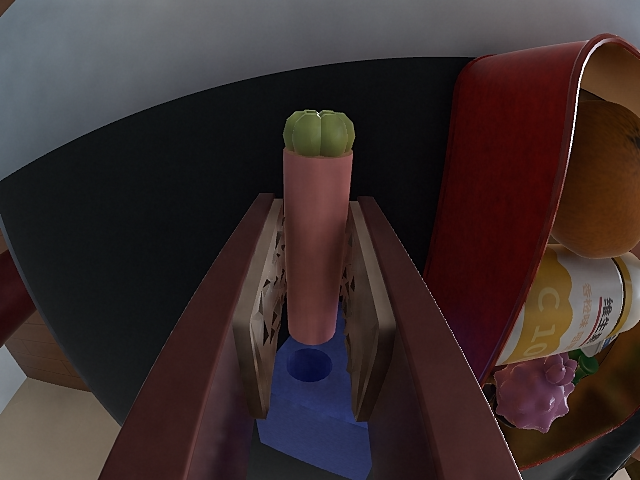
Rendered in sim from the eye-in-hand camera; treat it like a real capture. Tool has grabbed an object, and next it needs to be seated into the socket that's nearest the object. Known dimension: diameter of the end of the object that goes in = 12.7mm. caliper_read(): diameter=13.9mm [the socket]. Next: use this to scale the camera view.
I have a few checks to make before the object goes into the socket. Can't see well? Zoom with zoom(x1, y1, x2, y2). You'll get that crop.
zoom(110, 140, 410, 440)
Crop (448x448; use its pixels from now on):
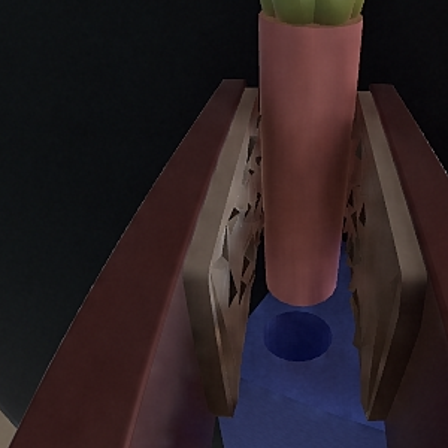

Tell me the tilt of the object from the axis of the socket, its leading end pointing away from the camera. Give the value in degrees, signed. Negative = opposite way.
+6
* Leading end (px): [301, 285]
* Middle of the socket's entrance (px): [297, 335]
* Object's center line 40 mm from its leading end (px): [308, 73]
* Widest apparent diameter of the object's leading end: 69 px
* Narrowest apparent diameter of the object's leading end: 50 px
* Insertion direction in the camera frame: [-0.05, 0.91, 0.41]
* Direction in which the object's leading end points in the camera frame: [-0.04, 0.86, 0.50]
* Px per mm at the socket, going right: 5.0
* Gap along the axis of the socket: 14.0 mm
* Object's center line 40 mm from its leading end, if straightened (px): [311, 64]
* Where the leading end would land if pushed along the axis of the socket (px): [299, 337]
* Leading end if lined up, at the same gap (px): [299, 283]
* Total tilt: 6°
